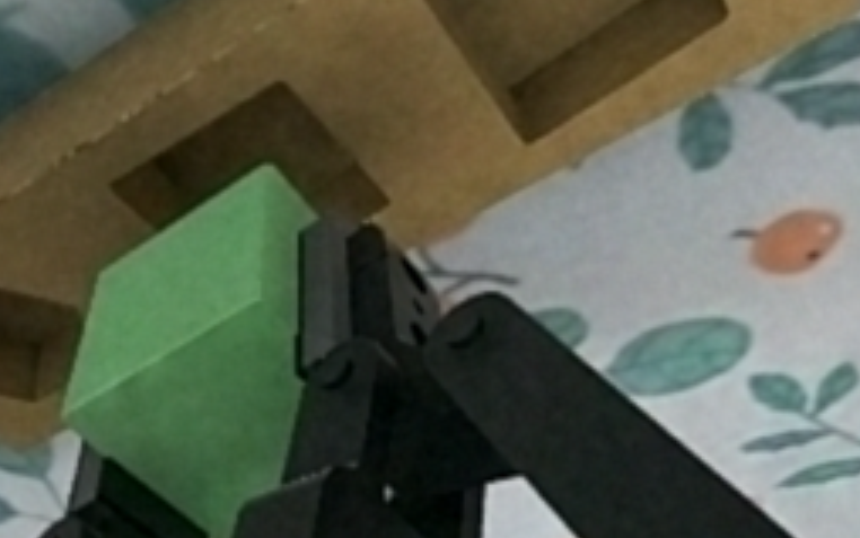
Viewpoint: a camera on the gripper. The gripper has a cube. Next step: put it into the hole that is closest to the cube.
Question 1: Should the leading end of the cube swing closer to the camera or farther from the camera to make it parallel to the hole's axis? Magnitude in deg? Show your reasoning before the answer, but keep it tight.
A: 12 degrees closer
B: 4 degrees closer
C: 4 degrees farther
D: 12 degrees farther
If it were straight, the cube would be seen about 47° from end-on
It's seen about 35° from end-on
Its tail end leans 47 - 35 = 12° closer to the camera, so its leading end points farther from the camera
Answer: A
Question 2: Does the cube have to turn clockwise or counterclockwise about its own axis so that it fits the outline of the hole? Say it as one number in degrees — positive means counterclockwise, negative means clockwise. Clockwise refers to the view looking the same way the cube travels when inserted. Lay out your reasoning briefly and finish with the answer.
Across its leading end, its midline runs from (168, 343) to (337, 237)
Matched to the hole, that would run from (166, 342) to (339, 239)
So it's rolled about 2° counterclockwise
Answer: -2
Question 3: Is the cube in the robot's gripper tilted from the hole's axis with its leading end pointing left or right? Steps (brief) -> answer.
Leading end at (250, 292)
30 mm back along its center line: (241, 406)
If it were straight, that would be at (256, 432)
The difference has a component of 13.7 px left
At about 6.49 px/mm, that's 13.7 / 6.49 = 2.1 mm
Its tail end leans asin(2.1 / 30) = 4° that way, so its leading end points right
Answer: right
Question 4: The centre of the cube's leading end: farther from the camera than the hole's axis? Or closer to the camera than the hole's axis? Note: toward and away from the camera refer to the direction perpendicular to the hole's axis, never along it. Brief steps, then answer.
Leading end at (250, 292), hole at (257, 200)
Gap along the axis ≈ 20.7 mm
Pushed straight in, it lands at (246, 210)
Its miss has a component of 9.7 px farther from the camera
Scale that way ≈ 4.06 px/mm
Offset = 9.7 / 4.06 = 2.4 mm
Answer: farther
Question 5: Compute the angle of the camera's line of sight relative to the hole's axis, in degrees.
42 degrees
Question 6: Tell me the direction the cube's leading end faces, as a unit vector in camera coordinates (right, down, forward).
[-0.01, -0.64, 0.77]
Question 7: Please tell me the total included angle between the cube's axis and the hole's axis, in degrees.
12 degrees
